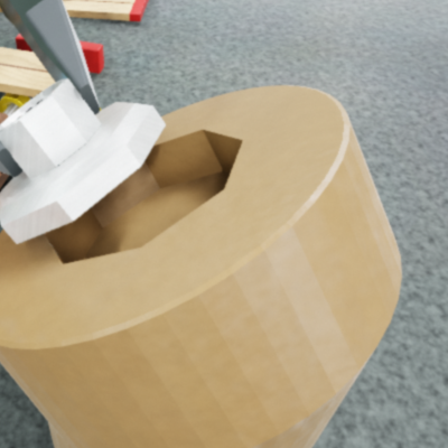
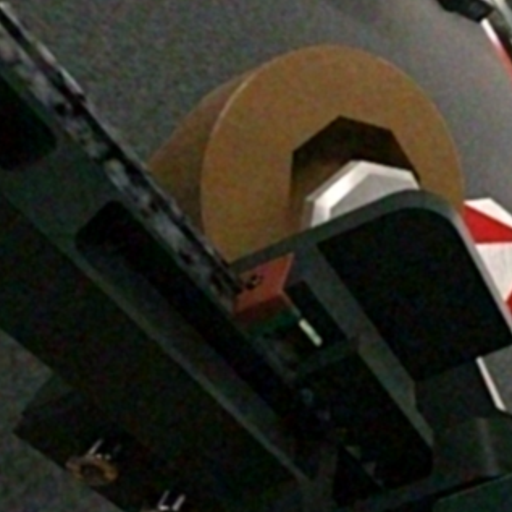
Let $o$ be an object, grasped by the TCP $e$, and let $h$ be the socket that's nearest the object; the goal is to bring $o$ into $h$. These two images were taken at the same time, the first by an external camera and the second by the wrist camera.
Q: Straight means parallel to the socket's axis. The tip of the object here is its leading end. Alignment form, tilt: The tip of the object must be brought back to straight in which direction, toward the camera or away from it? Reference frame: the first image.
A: The tip must be brought back 2.9° away from the camera.
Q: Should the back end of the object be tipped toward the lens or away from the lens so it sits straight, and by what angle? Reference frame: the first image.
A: Toward the lens, 2.9°
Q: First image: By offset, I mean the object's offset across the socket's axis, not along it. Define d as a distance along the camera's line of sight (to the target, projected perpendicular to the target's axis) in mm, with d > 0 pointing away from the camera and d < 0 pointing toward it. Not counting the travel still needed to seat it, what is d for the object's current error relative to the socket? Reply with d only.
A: 10
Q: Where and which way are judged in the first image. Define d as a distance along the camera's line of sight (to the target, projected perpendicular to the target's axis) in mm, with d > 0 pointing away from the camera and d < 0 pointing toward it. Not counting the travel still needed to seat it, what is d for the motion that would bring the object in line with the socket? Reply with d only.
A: -10
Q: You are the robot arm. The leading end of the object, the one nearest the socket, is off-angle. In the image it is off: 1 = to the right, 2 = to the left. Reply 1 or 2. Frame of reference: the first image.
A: 1
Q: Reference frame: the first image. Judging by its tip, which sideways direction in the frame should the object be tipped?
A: Left
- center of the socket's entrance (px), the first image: (139, 189)
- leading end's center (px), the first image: (84, 178)
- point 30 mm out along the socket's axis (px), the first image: (77, 83)
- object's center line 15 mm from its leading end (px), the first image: (49, 131)
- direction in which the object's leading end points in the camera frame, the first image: [0.57, 0.76, 0.31]
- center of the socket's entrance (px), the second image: (360, 196)
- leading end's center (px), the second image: (365, 238)
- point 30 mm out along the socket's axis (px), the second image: (420, 191)
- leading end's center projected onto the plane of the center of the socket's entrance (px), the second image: (353, 238)
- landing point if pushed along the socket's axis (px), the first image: (98, 199)
